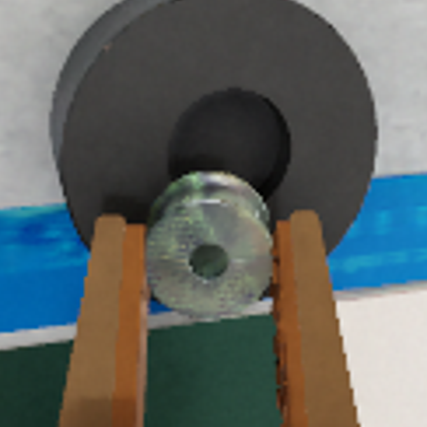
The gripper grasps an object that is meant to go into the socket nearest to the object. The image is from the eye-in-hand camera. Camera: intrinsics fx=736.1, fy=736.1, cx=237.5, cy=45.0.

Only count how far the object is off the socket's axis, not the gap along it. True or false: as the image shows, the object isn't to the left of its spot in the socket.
False
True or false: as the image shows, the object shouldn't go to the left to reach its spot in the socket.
True
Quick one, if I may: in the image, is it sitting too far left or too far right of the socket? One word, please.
left
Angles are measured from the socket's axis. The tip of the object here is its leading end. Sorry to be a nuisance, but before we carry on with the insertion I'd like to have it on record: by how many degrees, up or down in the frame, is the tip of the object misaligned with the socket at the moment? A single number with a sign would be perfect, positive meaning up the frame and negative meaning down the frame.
+7°
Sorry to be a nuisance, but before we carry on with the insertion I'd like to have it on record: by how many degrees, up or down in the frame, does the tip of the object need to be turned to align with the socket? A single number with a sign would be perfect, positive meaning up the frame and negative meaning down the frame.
-7°
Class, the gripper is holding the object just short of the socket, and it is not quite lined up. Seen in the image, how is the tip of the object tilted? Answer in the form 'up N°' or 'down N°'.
up 7°
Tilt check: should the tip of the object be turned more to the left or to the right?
left
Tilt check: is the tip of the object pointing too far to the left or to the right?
right
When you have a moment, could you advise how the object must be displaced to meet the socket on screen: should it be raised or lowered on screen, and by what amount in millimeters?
Raised, 7 mm
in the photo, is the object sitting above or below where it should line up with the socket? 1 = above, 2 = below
2
